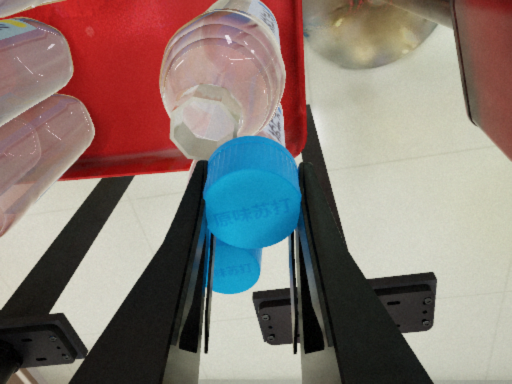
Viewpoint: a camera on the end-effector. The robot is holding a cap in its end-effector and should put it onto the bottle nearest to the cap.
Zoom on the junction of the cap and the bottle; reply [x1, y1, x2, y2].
[120, 20, 420, 320]
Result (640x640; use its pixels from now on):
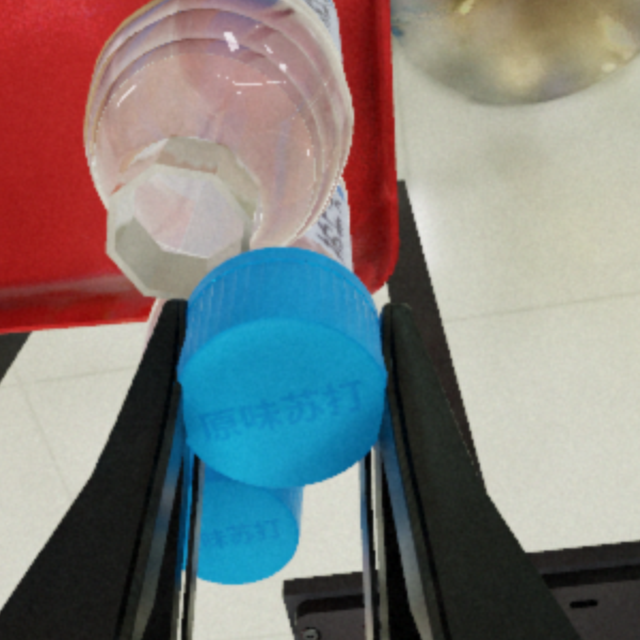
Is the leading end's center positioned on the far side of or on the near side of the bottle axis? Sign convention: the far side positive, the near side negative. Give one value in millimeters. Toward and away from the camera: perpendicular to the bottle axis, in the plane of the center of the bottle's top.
6
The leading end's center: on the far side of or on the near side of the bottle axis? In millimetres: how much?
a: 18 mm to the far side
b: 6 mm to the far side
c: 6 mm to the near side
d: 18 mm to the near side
b
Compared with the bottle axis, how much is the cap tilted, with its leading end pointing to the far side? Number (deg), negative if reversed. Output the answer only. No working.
-2
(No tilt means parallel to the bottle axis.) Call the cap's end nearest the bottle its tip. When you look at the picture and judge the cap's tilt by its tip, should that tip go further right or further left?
The tip should go further right.
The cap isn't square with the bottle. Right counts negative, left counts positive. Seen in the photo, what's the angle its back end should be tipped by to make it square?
4°
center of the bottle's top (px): (178, 237)
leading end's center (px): (280, 336)
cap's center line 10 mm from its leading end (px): (281, 372)
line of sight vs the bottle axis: 25°
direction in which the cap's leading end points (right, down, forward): [-0.02, -0.57, 0.82]
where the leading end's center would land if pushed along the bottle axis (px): (284, 293)
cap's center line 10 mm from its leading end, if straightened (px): (277, 370)
